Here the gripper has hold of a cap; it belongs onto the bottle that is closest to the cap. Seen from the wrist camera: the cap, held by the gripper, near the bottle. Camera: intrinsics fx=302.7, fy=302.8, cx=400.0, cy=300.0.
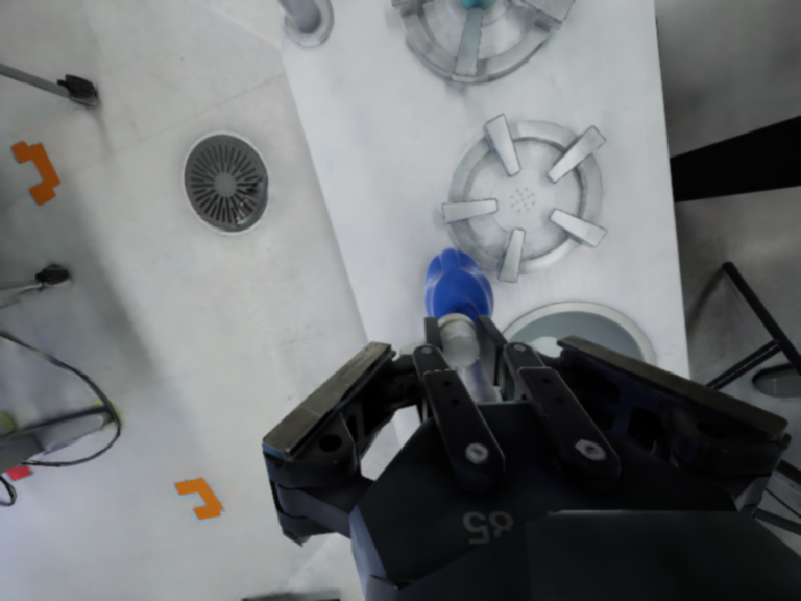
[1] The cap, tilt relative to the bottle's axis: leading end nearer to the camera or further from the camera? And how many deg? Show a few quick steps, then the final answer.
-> Leading end at (454, 332)
20 mm back along its center line: (459, 348)
If it were straight, that would be at (456, 345)
The difference has a component of 4.5 px further from the camera
At about 1.82 px/mm, that's 4.5 / 1.82 = 2.5 mm
Its back end leans asin(2.5 / 20) = 7° that way, so its leading end points nearer to the camera
Answer: Nearer, 7°
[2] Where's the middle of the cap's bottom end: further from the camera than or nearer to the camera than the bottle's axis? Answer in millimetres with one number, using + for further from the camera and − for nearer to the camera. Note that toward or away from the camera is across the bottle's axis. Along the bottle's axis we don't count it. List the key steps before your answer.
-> Leading end at (454, 332), bottle at (463, 319)
Gap along the axis ≈ 19.3 mm
Pushed straight on, it lands at (452, 322)
Its miss has a component of 1.0 px further from the camera
Scale that way ≈ 1.5 px/mm
Offset = 1.0 / 1.5 = 0.7 mm
Answer: +0.7
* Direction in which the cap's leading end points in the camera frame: [0.02, -0.32, 0.95]
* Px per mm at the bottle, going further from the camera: 1.5
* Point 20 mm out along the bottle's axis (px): (466, 329)
